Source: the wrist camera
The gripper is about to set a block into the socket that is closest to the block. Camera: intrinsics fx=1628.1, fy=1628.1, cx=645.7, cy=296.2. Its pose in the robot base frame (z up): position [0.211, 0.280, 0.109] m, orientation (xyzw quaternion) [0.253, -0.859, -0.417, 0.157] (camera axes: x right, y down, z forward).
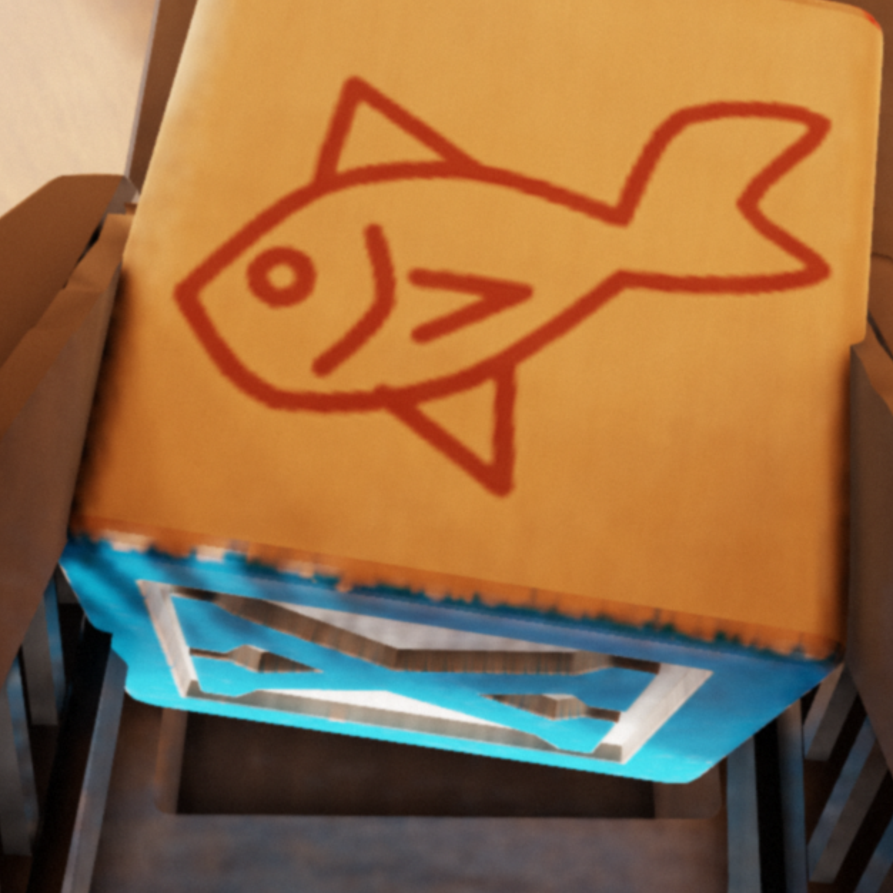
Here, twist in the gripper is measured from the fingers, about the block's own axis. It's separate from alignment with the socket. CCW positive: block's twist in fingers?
-6°
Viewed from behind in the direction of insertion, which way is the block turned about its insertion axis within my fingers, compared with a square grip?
Clockwise
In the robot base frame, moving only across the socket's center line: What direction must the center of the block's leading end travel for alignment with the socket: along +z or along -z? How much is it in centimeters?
0.00 cm
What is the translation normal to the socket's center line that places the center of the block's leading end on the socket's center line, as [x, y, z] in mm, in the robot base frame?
[-0.2, -0.1, 0.0]
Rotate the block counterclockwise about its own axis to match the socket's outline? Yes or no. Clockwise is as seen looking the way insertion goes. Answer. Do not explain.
Yes
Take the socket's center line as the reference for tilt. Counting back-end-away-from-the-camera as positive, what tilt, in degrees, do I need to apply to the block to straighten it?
12 degrees
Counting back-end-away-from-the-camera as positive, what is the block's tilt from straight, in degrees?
-12 degrees
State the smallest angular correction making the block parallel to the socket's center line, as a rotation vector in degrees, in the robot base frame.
[11, 5, -1]
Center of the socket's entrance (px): [449, 560]
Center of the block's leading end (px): [462, 477]
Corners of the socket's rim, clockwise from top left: [210, 334], [683, 364], [723, 819], [150, 814]
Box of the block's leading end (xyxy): [125, 197, 742, 790]
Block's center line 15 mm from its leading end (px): [485, 376]
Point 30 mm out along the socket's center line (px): [511, 252]
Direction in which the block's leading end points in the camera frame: [-0.18, 0.42, 0.89]
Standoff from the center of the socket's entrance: 0.98 cm
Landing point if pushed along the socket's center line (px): [445, 560]
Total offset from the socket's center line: 0.03 cm
